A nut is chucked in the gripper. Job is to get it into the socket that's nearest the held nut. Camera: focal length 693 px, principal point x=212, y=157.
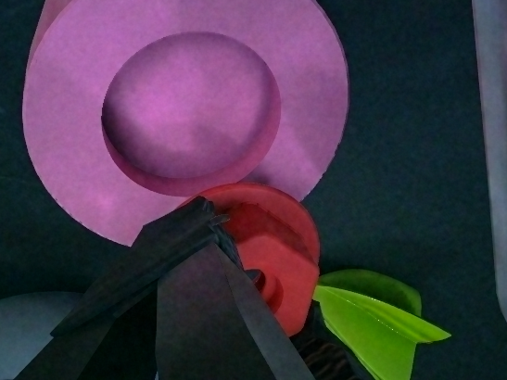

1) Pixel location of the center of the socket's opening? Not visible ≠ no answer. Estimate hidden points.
x=193, y=119

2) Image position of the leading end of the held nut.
x=232, y=259

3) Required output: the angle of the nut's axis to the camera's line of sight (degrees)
36°

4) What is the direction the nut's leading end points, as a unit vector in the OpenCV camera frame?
[-0.20, -0.42, 0.88]

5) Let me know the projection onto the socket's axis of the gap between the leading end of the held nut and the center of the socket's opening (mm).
14.8 mm

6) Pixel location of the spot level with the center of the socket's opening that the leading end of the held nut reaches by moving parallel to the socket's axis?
x=218, y=218

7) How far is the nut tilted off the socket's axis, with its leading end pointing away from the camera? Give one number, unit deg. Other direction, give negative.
3

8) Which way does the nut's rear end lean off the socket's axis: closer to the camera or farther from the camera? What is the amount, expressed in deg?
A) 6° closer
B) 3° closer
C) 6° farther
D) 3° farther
B

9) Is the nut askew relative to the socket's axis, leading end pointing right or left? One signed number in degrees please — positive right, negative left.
-2

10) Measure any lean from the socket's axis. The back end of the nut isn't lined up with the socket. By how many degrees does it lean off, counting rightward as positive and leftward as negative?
+2°

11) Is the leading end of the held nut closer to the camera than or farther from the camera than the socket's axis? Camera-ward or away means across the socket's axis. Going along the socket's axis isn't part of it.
Farther

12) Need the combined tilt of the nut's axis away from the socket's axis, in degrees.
3°
